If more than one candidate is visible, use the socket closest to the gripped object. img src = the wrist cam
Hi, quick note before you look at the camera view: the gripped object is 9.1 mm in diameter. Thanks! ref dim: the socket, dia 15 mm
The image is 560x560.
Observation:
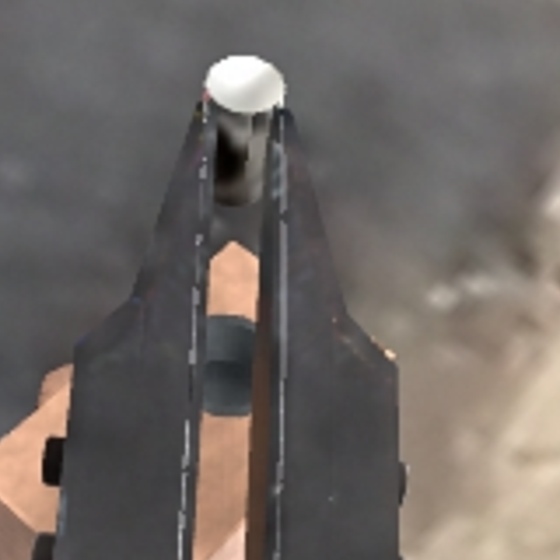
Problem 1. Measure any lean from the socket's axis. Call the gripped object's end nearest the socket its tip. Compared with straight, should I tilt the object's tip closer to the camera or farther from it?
Closer to the camera.
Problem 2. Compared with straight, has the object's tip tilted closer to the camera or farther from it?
Farther from the camera.
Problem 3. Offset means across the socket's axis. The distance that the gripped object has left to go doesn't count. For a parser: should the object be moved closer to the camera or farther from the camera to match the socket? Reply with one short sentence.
It should be moved closer to the camera.
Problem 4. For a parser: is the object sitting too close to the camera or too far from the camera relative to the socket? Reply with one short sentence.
It is too far from the camera.
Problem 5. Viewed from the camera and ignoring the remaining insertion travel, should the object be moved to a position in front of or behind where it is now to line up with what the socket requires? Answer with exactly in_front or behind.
in_front
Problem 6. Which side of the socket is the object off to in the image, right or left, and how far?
Left, 2.5 mm
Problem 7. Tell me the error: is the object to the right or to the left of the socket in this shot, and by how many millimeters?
To the left, 2.5 millimeters
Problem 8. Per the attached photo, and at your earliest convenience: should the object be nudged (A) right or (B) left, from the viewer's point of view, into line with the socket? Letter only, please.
A
